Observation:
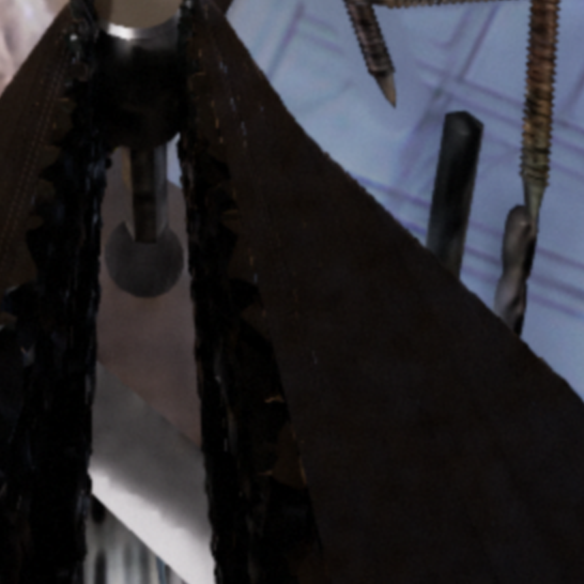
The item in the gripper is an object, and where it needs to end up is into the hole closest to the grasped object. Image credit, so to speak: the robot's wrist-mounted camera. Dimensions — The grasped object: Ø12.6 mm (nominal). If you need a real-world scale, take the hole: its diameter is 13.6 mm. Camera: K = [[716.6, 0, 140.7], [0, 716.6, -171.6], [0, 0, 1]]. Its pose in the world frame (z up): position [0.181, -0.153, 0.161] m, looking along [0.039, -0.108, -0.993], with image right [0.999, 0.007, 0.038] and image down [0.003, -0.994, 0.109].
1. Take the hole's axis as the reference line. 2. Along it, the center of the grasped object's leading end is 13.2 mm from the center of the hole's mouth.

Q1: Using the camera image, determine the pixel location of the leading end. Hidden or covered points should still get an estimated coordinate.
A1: (147, 227)

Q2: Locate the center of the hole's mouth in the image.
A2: (144, 255)

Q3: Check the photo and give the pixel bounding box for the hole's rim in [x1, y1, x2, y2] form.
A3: [104, 216, 183, 298]

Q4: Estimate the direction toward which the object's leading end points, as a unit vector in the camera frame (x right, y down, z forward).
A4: [0.03, 0.87, 0.48]

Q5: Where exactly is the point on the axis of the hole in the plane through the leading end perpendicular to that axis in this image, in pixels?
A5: (152, 207)

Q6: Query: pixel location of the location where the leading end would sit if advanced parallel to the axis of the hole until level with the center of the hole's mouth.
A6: (138, 275)

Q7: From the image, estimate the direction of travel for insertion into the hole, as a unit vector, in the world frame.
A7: [-0.08, -0.91, -0.40]

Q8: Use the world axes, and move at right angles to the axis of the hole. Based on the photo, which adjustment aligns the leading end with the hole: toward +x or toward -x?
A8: +x

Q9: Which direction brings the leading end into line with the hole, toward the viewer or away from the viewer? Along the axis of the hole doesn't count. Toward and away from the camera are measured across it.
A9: away

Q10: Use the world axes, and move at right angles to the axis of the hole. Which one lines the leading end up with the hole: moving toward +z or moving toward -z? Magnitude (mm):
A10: 3.1 mm -z

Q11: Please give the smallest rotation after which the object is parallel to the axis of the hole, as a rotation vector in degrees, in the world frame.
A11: [1, 3, -7]

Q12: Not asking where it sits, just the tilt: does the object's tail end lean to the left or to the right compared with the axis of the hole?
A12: left

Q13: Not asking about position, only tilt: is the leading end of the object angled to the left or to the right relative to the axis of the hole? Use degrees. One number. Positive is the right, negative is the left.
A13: 7.3

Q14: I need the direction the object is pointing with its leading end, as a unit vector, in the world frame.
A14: [0.05, -0.92, -0.39]

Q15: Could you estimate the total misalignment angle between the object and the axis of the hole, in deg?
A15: 7.3
